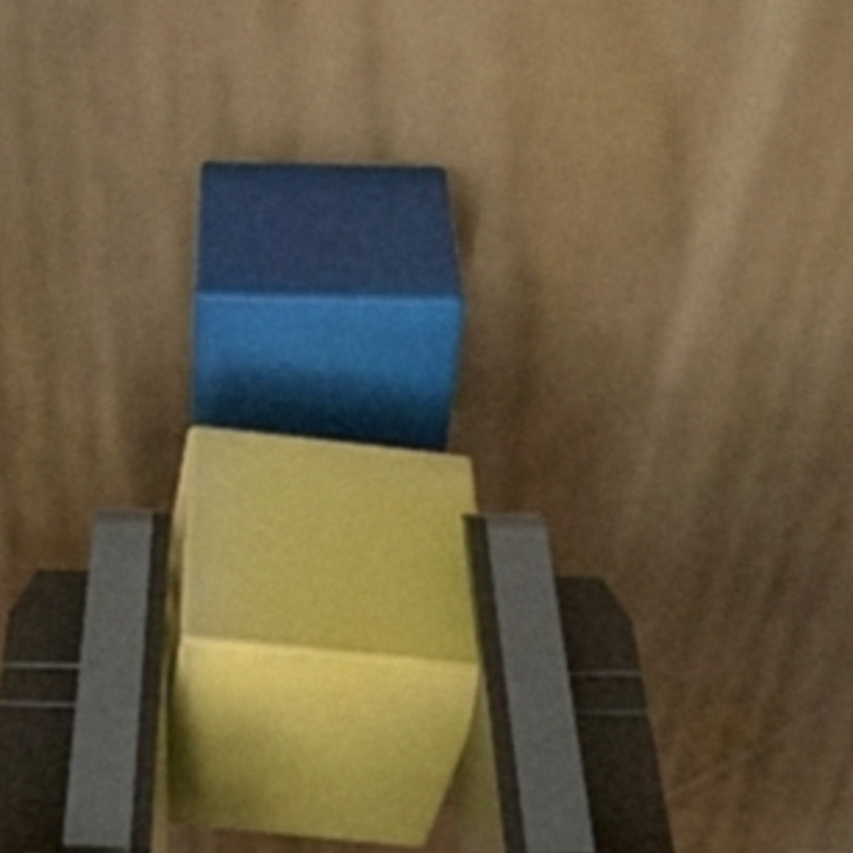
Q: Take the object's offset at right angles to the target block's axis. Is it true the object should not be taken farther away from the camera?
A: Yes
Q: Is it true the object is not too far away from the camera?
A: No
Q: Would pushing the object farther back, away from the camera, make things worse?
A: Yes
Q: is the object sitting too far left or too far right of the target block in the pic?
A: too far left
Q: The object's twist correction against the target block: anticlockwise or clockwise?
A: The twist correction is anticlockwise.
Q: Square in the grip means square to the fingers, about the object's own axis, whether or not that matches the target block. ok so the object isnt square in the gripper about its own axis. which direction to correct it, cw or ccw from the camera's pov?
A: ccw
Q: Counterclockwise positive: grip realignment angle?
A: +8°
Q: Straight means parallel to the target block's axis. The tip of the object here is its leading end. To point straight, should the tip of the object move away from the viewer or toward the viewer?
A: away
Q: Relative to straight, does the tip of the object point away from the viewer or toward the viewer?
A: toward
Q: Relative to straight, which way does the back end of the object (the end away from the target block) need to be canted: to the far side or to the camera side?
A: Camera side
